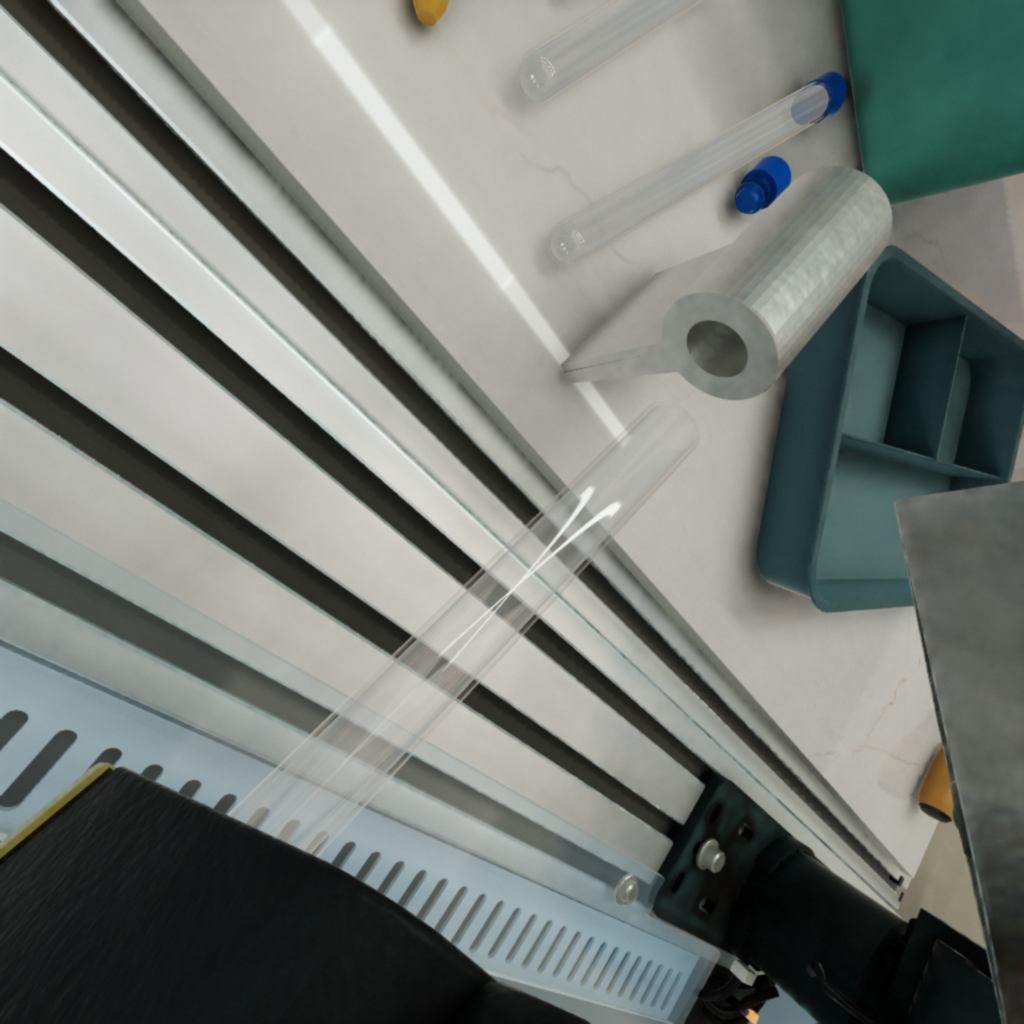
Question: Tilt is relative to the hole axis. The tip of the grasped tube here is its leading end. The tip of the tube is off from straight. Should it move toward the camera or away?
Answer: toward
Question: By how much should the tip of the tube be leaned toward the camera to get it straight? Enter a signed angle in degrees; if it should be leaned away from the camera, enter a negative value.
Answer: 7.0°
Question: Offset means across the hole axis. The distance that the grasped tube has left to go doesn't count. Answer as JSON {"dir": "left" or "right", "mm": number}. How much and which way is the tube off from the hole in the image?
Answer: {"dir": "right", "mm": 4}
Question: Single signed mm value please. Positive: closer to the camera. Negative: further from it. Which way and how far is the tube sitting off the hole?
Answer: 2
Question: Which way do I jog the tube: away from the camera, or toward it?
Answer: away
